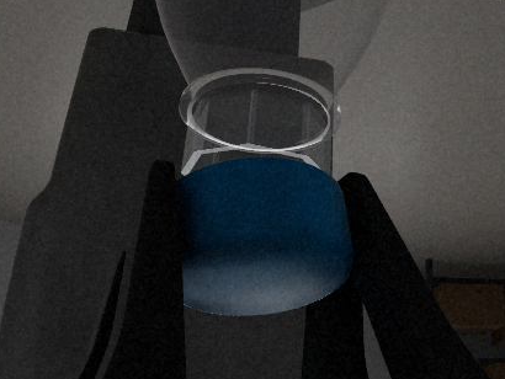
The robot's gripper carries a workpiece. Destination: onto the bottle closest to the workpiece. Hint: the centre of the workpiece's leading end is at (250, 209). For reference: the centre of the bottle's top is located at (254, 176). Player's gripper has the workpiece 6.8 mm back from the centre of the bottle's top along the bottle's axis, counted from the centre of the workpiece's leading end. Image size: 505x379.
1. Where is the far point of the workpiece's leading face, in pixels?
(249, 252)
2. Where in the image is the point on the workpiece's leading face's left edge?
(157, 212)
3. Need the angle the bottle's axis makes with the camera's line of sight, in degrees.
66
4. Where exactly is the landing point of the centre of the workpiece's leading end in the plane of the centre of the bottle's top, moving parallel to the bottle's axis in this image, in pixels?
(254, 175)
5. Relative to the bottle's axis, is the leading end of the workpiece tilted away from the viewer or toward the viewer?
away
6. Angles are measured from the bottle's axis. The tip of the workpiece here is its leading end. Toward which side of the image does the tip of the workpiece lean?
Left
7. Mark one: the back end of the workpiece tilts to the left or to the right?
right
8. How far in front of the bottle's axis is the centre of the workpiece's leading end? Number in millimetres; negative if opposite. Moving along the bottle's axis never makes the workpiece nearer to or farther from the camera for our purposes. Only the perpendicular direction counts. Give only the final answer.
0.8
